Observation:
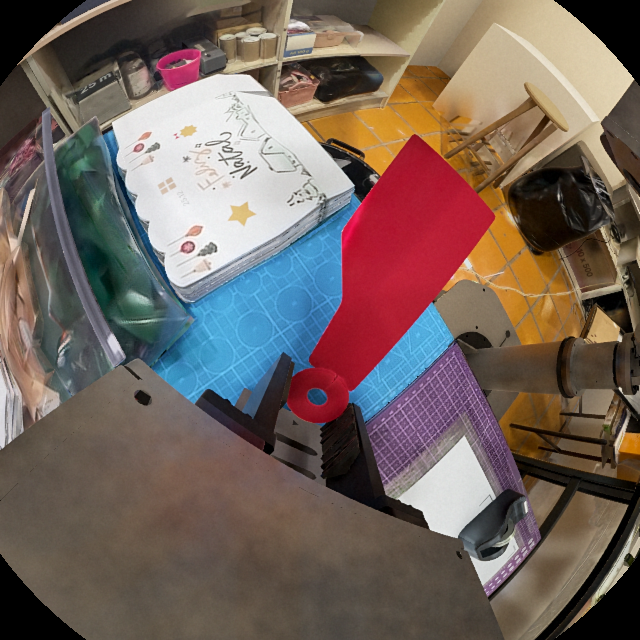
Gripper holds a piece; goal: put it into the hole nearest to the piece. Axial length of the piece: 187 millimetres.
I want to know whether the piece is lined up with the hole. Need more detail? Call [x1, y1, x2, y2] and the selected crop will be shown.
[170, 200, 510, 540]
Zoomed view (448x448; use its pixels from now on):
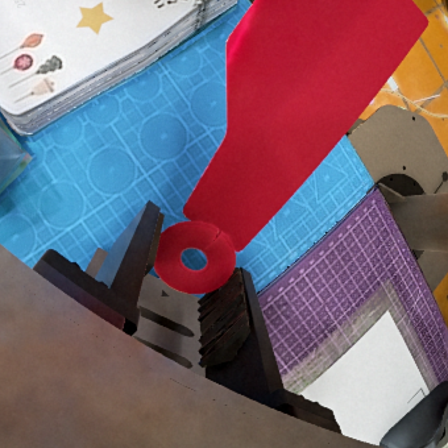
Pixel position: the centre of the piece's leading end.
(174,289)
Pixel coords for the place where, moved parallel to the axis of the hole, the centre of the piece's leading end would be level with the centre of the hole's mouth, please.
(152,321)
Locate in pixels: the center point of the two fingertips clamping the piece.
(182,261)
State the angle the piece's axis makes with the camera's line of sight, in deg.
62°
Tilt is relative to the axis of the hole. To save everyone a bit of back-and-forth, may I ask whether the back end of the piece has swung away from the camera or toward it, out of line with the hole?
Away
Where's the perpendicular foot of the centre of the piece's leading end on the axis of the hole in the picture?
(182,288)
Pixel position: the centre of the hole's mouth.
(160,319)
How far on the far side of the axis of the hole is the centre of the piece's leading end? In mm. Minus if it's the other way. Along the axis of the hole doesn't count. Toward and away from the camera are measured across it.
-4.7
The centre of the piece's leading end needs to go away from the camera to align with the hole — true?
Yes
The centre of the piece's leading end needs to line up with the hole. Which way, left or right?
Right
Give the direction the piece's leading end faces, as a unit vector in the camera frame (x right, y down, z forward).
[-0.50, 0.85, 0.14]
